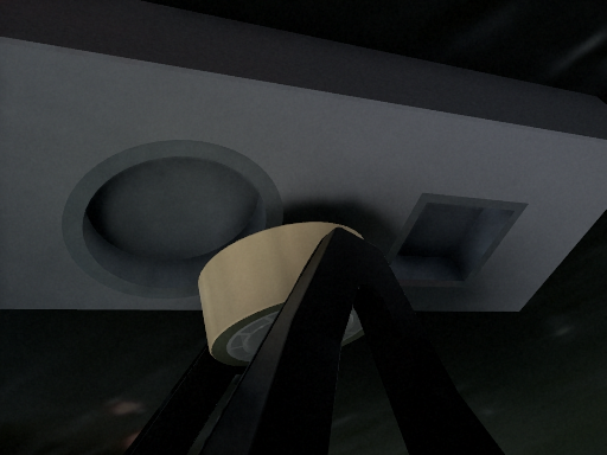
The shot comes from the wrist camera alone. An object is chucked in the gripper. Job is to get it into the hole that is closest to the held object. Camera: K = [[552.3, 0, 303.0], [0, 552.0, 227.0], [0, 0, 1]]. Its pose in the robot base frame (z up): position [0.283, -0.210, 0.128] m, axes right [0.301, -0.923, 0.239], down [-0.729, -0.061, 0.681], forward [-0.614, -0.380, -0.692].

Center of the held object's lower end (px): [283, 268]
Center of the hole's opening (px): [178, 229]
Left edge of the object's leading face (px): [198, 287]
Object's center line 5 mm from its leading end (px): [288, 286]
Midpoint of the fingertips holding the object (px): [296, 290]
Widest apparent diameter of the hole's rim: 184 px
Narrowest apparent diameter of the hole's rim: 131 px
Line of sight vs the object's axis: 64 deg
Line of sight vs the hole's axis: 44 deg
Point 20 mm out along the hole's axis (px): [186, 292]
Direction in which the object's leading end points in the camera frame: [-0.24, -0.84, 0.49]
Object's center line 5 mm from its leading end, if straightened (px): [288, 283]
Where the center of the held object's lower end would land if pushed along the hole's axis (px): [275, 239]
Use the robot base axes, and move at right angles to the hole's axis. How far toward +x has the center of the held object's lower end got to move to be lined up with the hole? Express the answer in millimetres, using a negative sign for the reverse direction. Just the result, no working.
1.6
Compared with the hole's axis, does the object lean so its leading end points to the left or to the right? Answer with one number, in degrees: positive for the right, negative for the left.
0
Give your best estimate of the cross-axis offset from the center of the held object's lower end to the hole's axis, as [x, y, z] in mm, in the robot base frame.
[1.6, 25.1, 0.0]
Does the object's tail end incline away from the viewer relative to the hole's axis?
Yes
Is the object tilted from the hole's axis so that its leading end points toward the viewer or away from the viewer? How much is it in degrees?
14 deg toward
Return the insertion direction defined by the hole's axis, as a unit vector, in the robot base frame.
[0.00, 0.00, -1.00]
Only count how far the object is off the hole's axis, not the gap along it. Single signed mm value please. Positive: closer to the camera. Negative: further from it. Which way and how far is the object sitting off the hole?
-10.5
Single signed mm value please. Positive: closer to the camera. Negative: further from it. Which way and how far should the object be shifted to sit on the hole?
10.5
